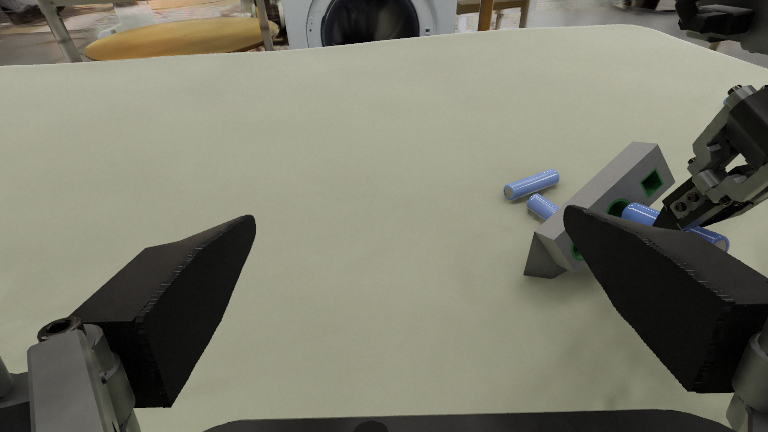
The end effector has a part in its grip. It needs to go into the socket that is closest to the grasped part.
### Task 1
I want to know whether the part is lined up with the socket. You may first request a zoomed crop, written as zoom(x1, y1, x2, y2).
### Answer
zoom(580, 160, 680, 260)
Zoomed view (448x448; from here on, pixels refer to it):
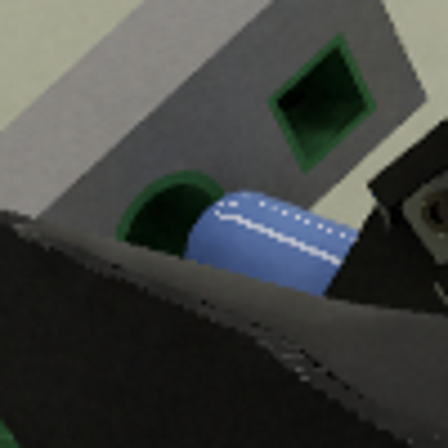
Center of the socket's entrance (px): (172, 242)
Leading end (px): (227, 240)
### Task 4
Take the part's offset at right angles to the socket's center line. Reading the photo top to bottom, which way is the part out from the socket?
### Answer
Toward the top
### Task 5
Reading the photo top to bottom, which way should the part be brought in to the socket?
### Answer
Toward the bottom
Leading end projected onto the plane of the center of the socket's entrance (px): (193, 231)
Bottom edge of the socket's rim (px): (150, 299)
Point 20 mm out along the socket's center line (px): (276, 273)
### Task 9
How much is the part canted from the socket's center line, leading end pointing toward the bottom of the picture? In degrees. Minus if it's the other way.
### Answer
-6
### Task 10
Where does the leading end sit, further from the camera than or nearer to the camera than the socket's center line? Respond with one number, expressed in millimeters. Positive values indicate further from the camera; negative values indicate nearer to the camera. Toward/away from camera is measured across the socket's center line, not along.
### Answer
3.4
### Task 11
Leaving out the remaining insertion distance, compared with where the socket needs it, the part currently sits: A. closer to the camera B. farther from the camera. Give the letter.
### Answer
B
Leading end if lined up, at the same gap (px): (206, 252)
